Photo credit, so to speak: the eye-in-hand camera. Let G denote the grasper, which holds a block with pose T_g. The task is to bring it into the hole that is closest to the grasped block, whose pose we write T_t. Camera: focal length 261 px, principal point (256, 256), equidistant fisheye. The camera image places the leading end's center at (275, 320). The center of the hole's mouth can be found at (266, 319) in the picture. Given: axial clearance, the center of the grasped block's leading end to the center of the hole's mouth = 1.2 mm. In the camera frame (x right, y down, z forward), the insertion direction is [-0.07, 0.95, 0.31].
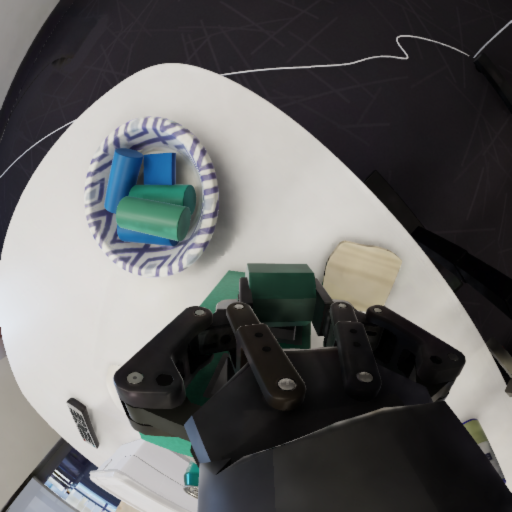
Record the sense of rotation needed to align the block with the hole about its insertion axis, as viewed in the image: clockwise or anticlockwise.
clockwise
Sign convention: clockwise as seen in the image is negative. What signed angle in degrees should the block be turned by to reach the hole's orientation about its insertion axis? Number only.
-17
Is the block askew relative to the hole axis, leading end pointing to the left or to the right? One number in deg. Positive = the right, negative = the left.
1
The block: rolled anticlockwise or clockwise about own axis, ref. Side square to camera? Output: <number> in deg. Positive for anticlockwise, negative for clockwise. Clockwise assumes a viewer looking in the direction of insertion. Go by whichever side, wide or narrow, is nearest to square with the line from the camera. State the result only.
13
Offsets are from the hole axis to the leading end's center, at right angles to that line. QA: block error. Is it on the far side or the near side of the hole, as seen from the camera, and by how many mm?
Near side, 2.2 mm
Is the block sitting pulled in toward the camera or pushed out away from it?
Pulled in toward the camera, 2.2 mm.
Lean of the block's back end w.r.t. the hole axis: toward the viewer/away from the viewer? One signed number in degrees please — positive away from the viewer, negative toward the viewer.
-1
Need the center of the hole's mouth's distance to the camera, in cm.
18.1 cm
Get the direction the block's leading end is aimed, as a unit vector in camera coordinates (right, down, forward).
[-0.05, 0.95, 0.32]
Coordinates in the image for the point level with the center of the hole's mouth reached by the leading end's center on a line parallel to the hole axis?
(274, 321)
